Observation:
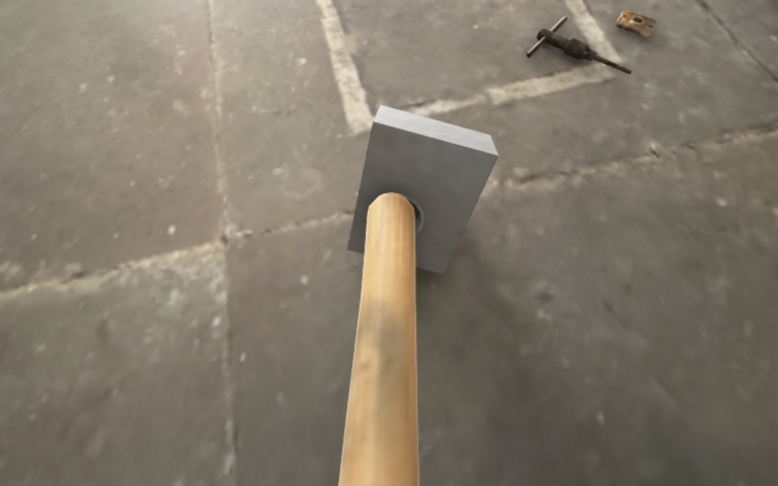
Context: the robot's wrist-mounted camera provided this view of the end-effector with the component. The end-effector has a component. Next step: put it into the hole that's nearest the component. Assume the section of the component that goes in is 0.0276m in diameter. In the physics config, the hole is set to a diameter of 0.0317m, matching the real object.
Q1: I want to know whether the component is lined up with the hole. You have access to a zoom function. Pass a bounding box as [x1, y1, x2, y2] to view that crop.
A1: [230, 110, 520, 400]
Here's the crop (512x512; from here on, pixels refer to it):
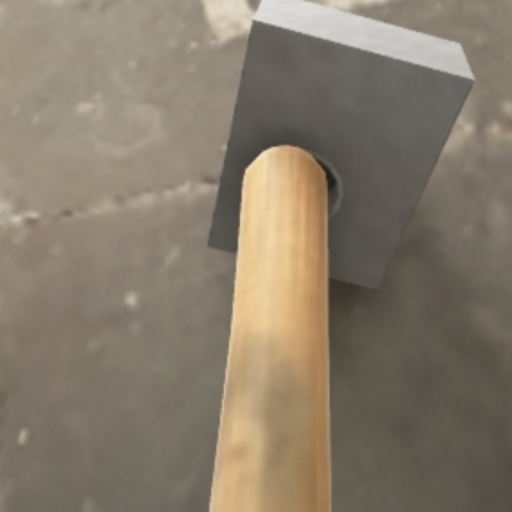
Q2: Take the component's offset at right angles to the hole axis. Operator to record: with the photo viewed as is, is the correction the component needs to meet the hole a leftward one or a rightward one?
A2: Rightward
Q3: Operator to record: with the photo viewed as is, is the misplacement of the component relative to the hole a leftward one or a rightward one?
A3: Leftward
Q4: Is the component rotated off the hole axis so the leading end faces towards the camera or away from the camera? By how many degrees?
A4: towards, 10°
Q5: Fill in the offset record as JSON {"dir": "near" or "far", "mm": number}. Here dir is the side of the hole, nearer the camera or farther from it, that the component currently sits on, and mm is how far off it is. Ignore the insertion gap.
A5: {"dir": "near", "mm": 10}
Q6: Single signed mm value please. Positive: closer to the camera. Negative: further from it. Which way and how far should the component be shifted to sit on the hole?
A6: -10
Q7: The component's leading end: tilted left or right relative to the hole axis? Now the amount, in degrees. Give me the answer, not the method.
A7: left, 8°
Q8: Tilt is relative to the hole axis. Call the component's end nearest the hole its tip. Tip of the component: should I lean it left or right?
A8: Right.
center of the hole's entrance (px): (293, 191)
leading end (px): (284, 170)
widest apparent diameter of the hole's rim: 89 px
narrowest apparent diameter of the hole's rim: 74 px
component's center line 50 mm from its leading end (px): (286, 287)
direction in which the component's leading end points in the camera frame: [0.00, -0.74, 0.67]
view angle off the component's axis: 41°
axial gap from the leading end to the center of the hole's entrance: 0.004 m
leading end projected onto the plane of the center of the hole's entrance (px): (285, 164)
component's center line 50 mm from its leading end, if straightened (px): (266, 263)
